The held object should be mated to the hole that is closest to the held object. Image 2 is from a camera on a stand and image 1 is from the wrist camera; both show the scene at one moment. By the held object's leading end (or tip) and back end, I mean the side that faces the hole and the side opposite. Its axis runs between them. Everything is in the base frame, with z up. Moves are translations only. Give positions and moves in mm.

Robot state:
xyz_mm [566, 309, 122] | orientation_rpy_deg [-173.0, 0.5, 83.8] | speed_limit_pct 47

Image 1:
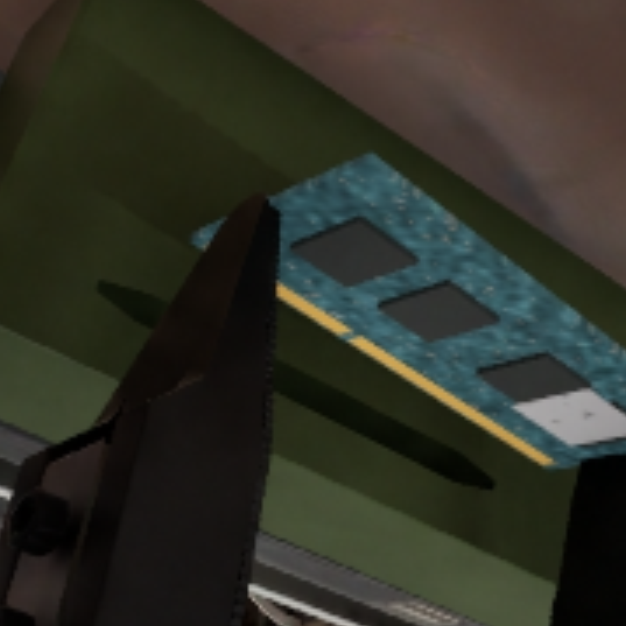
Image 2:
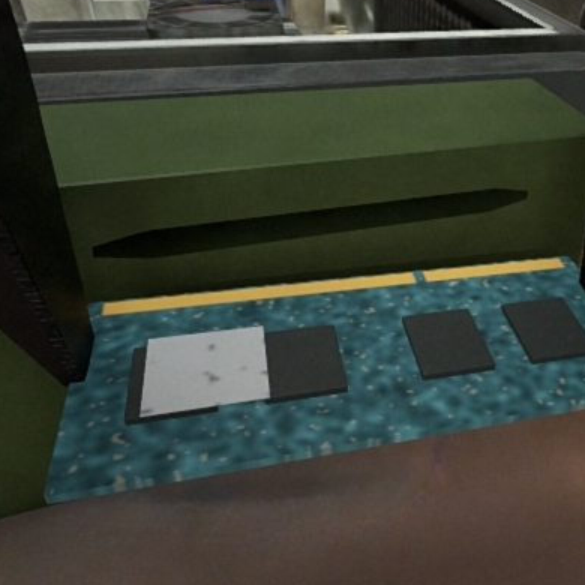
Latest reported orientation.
[-173.0, 0.5, 83.8]

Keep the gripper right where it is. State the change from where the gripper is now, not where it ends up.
[0, 0, 0]
